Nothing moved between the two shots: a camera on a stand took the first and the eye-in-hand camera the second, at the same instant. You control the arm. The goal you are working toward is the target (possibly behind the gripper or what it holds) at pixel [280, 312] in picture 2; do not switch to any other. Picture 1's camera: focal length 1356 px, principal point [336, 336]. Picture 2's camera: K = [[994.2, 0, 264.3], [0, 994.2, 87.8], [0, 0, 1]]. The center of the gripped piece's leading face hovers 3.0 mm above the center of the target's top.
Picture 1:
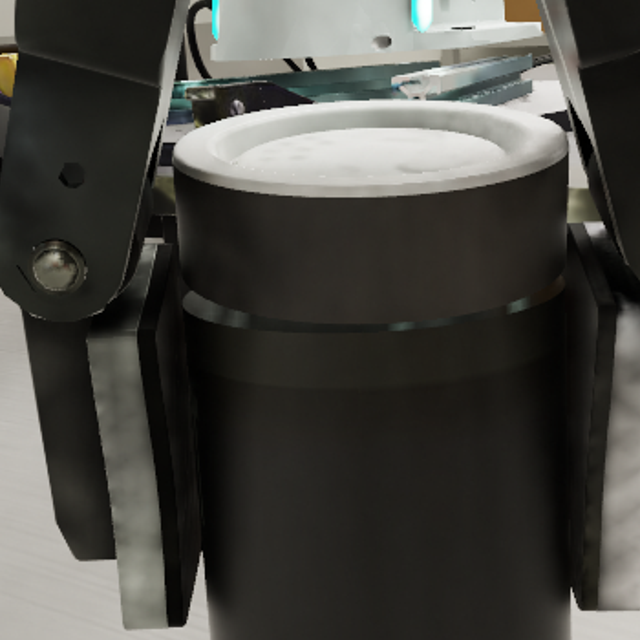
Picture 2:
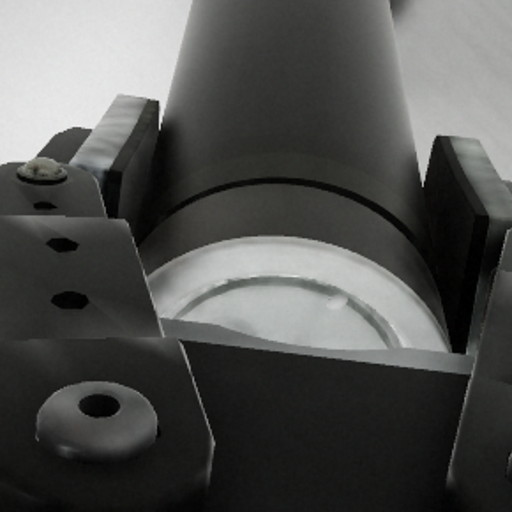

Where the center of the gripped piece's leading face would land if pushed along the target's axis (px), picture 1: [374, 286]
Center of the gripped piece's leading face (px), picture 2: [277, 332]
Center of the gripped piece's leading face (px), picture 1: [372, 258]
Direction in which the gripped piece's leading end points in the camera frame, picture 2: [0.04, -0.36, 0.93]
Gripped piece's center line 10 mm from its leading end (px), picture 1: [369, 165]
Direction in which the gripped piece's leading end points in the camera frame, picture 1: [0.04, 0.93, 0.35]
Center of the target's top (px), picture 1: [372, 287]
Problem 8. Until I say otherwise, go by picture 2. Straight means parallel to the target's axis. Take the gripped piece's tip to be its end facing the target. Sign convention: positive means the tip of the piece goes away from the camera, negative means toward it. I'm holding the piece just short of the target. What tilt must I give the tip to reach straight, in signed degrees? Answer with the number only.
-7
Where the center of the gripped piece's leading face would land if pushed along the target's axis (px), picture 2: [278, 315]
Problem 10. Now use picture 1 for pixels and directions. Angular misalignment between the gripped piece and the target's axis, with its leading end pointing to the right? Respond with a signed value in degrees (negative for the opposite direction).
-1
